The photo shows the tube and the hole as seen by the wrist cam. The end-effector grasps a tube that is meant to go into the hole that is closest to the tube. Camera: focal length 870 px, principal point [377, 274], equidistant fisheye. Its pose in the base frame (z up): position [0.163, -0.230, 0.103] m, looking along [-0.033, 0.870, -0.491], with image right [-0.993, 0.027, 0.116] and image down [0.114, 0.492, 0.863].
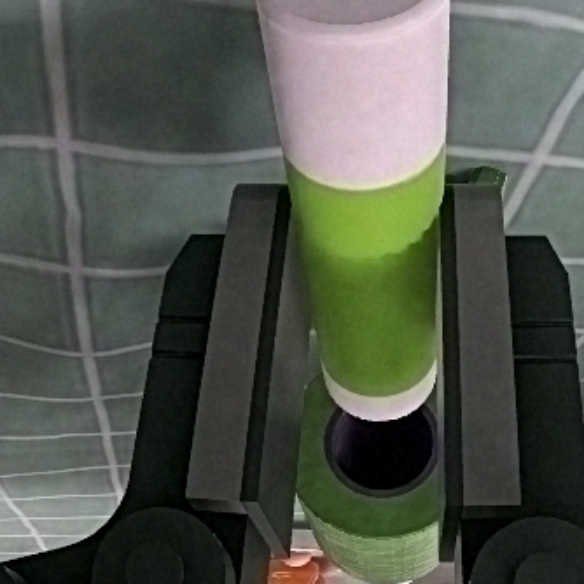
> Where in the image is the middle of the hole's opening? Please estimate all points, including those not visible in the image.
[382, 441]

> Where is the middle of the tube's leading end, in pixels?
[380, 372]

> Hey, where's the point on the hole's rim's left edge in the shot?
[331, 444]

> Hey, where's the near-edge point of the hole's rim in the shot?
[385, 490]

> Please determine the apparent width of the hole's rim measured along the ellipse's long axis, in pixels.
101 px

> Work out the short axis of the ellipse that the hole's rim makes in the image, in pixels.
95 px

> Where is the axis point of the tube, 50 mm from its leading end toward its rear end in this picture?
[362, 133]

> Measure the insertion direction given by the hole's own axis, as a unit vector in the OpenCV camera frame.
[0.02, 0.49, 0.87]

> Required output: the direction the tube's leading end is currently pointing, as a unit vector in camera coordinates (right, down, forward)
[0.04, 0.57, 0.82]

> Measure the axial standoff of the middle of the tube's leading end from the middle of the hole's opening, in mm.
25.7 mm

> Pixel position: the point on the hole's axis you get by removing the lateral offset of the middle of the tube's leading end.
[379, 385]

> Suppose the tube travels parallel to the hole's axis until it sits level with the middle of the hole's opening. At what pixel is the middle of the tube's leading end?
[383, 430]

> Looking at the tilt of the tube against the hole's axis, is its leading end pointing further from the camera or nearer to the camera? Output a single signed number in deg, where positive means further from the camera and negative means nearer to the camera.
-5

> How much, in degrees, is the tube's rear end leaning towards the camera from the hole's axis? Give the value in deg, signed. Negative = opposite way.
-5

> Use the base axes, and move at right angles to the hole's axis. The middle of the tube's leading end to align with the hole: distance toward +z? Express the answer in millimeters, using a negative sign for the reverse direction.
2.0

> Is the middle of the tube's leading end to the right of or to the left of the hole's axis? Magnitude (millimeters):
right, 0.3 mm

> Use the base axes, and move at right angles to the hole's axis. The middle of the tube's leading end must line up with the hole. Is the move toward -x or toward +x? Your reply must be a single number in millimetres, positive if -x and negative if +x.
-0.4

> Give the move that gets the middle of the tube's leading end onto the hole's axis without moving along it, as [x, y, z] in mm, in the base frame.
[0.4, 0.0, 2.0]

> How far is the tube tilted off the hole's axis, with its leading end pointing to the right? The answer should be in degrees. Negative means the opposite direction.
1

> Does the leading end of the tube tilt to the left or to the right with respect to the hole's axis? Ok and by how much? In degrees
right, 1°

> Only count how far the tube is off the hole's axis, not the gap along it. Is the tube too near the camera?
No

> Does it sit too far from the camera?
Yes.

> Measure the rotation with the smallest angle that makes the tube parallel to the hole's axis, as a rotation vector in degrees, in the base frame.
[-5, 0, 0]
